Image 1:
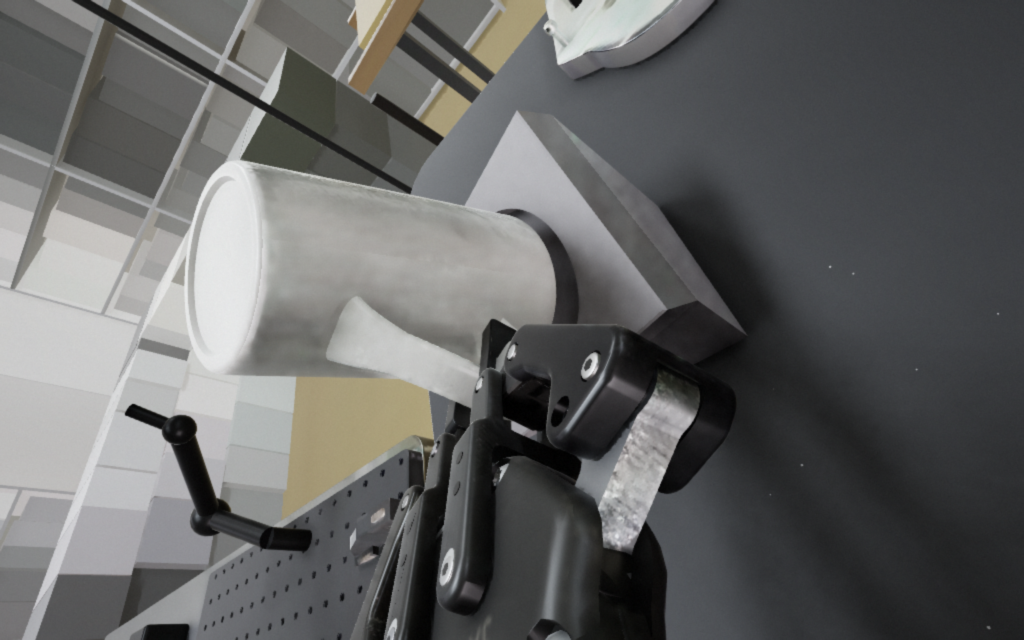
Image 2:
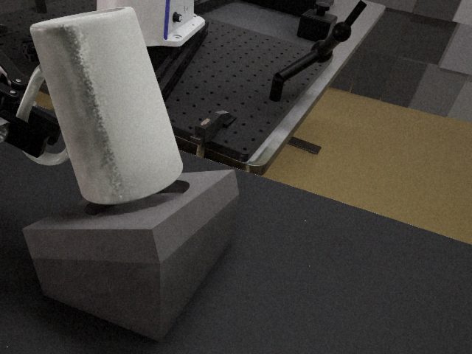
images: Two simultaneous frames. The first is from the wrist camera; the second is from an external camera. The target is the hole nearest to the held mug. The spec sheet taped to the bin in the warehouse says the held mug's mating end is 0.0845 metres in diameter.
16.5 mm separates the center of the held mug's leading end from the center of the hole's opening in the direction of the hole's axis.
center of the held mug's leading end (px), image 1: (491, 297)
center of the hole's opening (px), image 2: (138, 195)
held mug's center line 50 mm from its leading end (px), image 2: (115, 121)
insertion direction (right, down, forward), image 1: [0.74, -0.18, 0.65]
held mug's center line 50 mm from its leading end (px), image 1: (410, 288)
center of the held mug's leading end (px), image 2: (133, 177)
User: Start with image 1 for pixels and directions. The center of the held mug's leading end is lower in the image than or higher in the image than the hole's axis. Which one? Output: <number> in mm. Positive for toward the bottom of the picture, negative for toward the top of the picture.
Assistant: -0.1
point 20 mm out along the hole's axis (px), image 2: (132, 173)
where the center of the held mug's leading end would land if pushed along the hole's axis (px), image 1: (514, 293)
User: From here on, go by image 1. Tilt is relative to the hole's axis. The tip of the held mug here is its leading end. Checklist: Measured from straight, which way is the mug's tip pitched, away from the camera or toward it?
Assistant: The tip is pitched 8° away from the camera.
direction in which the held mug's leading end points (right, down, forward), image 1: [0.67, 0.05, 0.74]
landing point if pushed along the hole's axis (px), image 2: (138, 195)
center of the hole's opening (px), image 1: (514, 293)
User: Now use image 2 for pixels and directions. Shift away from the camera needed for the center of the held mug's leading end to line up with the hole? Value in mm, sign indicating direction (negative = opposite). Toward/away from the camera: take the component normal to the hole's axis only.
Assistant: 0.2
